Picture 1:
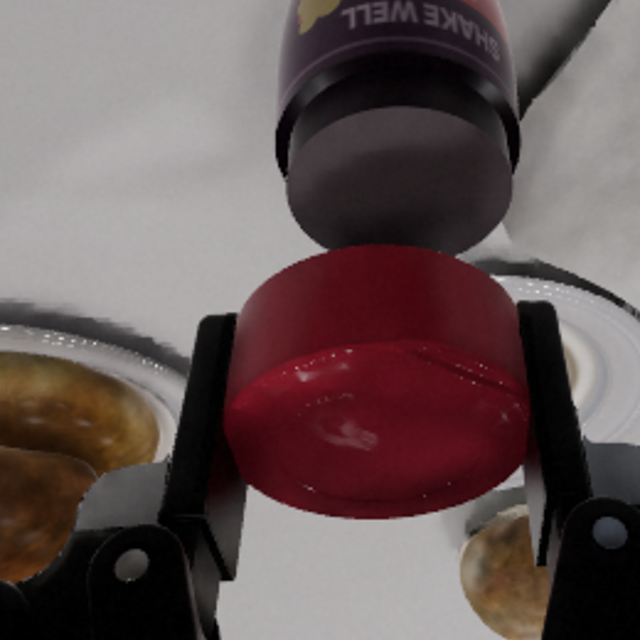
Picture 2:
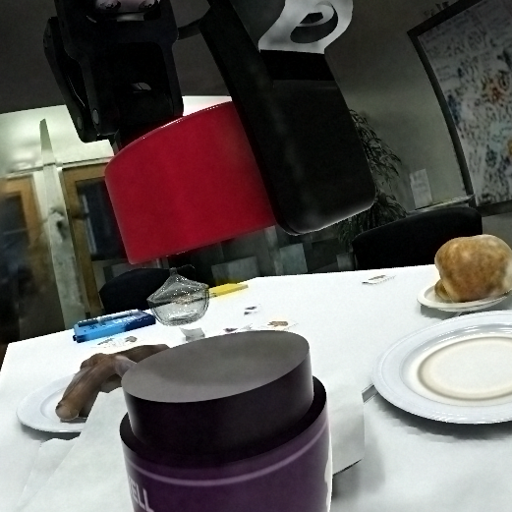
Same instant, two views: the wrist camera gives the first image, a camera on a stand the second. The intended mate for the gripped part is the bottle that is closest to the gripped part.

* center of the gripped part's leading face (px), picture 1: (380, 343)
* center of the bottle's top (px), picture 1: (400, 194)
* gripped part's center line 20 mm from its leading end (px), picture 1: (381, 444)
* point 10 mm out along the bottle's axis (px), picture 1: (402, 234)
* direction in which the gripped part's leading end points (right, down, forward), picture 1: [-0.07, -0.69, 0.72]
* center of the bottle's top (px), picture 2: (214, 359)
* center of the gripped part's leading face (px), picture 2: (240, 232)
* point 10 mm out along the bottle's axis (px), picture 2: (206, 316)
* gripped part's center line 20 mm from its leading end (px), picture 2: (211, 144)
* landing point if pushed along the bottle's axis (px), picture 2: (262, 348)
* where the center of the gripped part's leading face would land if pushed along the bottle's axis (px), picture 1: (379, 232)

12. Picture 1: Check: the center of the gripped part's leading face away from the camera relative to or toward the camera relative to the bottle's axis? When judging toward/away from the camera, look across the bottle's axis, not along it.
away

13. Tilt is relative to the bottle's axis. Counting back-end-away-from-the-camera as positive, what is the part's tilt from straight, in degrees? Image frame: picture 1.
-3 degrees

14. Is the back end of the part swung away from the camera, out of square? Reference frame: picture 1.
No
